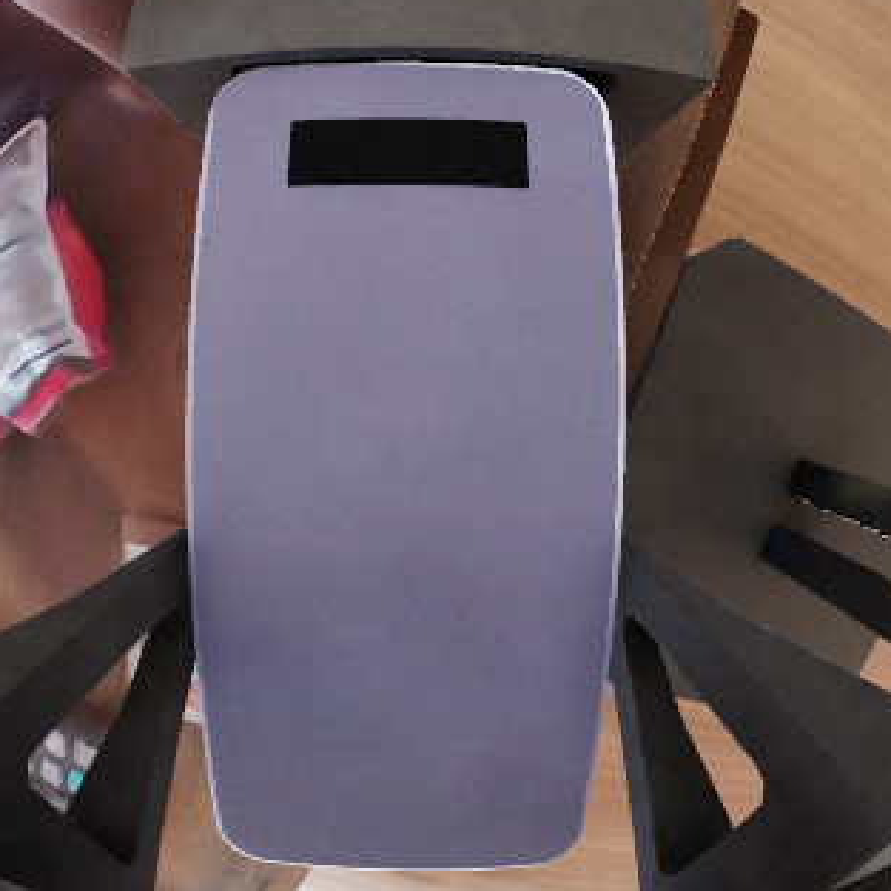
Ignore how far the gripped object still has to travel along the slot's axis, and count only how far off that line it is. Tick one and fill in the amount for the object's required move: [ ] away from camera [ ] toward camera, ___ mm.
Away from camera, 4 mm
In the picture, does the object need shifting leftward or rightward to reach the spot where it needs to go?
It needs shifting rightward.
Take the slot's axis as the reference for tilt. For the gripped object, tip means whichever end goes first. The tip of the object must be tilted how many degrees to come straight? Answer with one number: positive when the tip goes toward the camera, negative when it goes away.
+6°
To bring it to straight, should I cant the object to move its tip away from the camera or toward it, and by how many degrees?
Tip toward the camera, 6°
